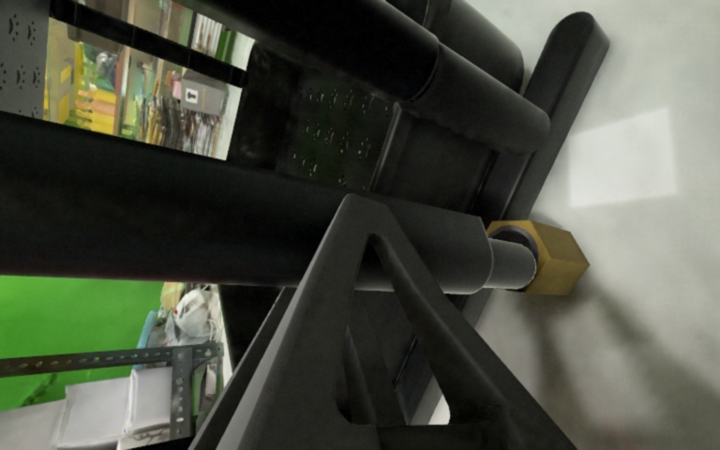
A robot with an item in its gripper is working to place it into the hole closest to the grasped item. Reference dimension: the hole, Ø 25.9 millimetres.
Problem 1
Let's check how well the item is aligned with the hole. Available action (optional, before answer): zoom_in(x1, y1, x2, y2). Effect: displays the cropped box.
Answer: zoom_in(410, 160, 620, 370)
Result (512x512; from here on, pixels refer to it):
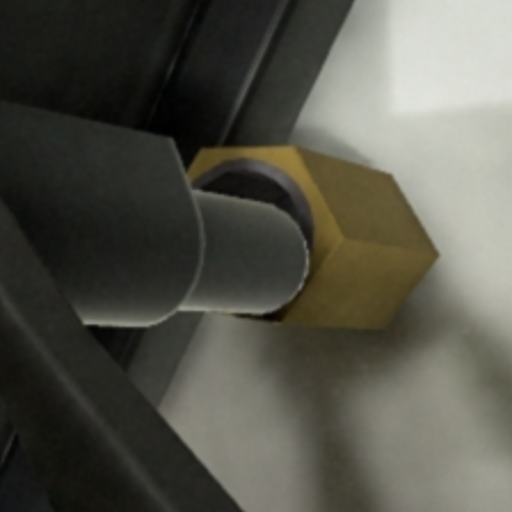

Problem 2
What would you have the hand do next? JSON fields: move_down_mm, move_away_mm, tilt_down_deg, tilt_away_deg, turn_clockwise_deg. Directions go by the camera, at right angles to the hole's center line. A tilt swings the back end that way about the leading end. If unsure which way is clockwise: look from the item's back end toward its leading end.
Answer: {"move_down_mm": -4.9, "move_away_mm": 9.6, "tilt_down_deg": -1, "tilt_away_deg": -4, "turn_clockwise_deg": 0}
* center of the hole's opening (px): (238, 230)
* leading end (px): (255, 257)
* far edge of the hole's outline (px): (183, 223)
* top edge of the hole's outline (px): (245, 169)
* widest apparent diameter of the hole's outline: 122 px
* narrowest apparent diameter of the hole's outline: 117 px
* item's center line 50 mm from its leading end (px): (64, 235)
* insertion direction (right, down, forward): [0.83, 0.15, 0.54]
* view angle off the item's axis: 34°
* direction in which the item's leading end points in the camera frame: [0.86, 0.14, 0.48]
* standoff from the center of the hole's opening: 9 mm
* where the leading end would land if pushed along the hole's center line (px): (280, 260)
